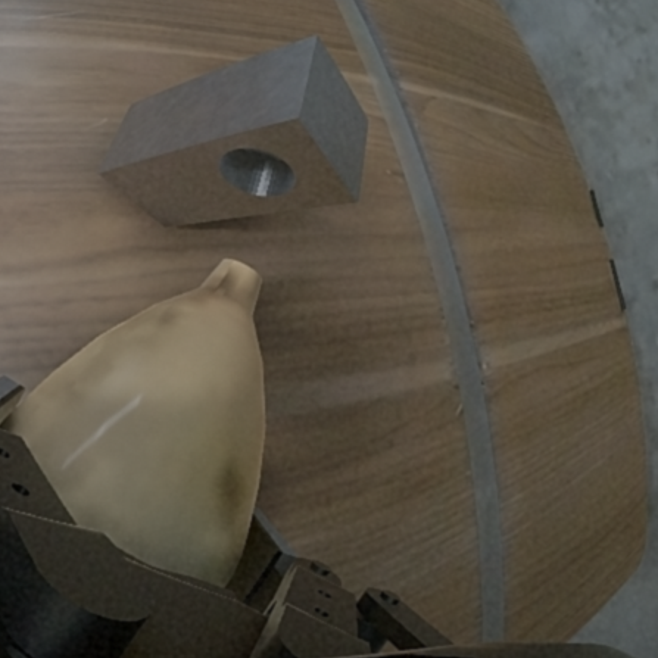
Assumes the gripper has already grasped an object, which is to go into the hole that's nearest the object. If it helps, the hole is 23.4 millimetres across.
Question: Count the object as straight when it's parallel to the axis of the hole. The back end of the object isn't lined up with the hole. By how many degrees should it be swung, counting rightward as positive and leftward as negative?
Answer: +12°

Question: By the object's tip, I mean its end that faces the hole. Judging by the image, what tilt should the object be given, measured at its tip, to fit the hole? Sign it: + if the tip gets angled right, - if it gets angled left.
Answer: -12°

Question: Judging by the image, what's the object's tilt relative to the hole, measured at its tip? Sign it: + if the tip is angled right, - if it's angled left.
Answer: 12°

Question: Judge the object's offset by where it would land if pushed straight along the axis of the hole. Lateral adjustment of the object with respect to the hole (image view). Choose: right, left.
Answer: Left

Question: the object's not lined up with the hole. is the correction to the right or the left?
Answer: to the left

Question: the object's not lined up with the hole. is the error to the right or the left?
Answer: to the right

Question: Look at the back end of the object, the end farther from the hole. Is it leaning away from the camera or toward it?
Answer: Away
